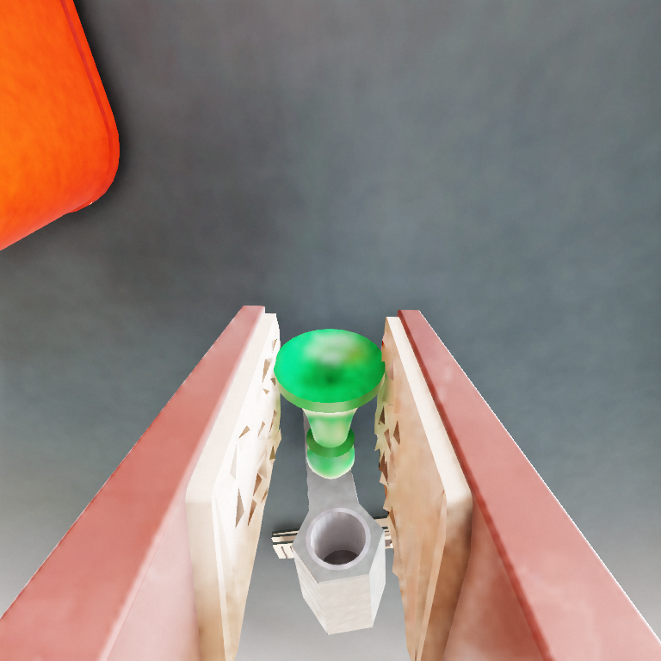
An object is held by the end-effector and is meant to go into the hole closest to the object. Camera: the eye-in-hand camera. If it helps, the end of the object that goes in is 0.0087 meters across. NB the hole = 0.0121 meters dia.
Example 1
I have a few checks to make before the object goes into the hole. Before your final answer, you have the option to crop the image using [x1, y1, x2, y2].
[220, 320, 530, 630]
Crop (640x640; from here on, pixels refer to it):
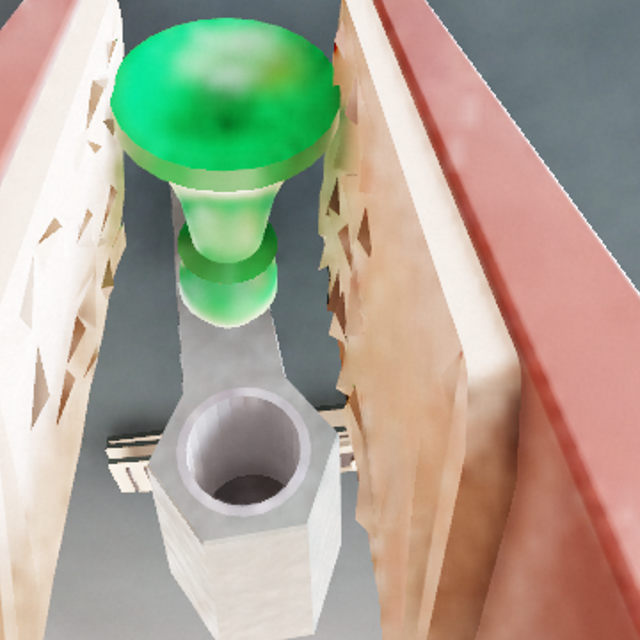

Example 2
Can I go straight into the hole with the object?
No. Tilt the object's rear end 3.6° left and 4.1° away from the camera, pivoting on its leading end. Then slide it straight in.
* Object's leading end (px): (228, 304)
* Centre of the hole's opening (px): (243, 447)
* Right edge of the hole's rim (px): (300, 439)
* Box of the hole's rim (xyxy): [186, 395, 300, 505]
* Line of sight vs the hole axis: 31.2°
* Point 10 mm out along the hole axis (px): (236, 390)
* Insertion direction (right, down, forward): [0.08, 0.84, 0.54]
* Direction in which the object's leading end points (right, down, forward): [0.01, 0.80, 0.59]
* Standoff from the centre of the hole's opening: 22.8 mm
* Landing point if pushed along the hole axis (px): (245, 447)
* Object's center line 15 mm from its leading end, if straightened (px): (213, 183)
